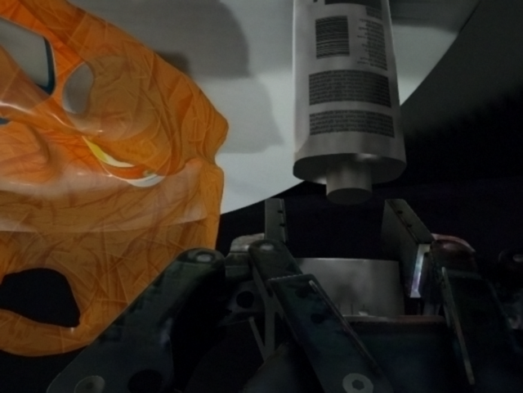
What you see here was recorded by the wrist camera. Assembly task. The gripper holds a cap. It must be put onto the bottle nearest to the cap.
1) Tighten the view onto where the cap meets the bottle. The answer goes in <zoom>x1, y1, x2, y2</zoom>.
<zoom>250, 150, 460, 360</zoom>
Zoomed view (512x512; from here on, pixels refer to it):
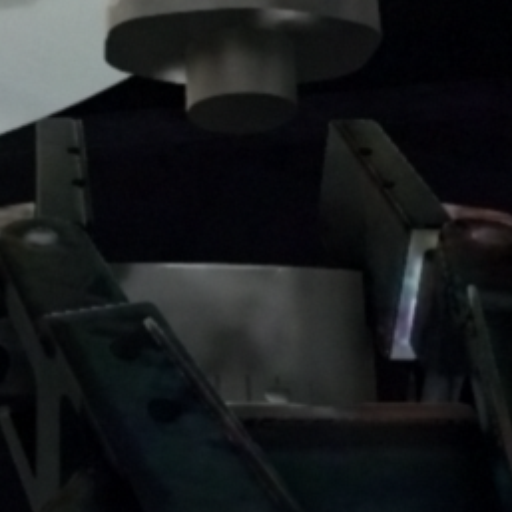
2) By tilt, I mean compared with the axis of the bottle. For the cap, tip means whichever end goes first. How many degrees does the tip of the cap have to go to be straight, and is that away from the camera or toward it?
6.9°, away from the camera
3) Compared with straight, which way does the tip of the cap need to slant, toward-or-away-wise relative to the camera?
Away from the camera
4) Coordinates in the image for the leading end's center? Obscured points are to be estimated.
(212, 273)
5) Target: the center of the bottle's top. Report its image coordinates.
(242, 113)
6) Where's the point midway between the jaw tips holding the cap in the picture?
(198, 170)
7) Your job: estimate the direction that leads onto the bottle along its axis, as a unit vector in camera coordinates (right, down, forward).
[0.03, -0.93, 0.38]
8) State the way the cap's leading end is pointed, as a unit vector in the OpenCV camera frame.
[0.02, -0.96, 0.26]
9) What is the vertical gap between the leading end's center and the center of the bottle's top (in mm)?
27
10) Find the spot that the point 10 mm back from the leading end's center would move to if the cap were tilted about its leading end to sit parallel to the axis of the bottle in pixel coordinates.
(214, 338)
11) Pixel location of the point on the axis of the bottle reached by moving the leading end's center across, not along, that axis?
(250, 273)
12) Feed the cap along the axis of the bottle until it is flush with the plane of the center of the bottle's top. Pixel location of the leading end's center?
(206, 114)
